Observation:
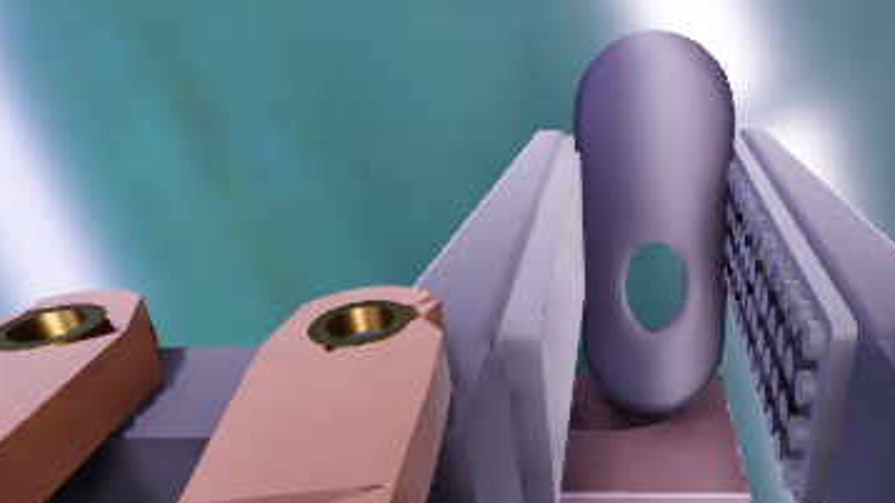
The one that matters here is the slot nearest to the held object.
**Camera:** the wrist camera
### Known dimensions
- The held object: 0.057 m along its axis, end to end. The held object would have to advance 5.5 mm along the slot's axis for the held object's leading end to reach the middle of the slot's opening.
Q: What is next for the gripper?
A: Tilt the held object's tail end 11° nearer to the camera, pivoting on its leading end. Move the held object 9 mm to the left and 5 mm further from the camera. Then guide it straight in.
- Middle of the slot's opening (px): [601, 417]
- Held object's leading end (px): [653, 408]
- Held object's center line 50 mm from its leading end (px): [653, 85]
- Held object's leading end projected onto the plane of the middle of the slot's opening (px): [652, 434]
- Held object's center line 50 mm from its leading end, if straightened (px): [663, 88]
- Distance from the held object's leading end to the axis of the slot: 10 mm
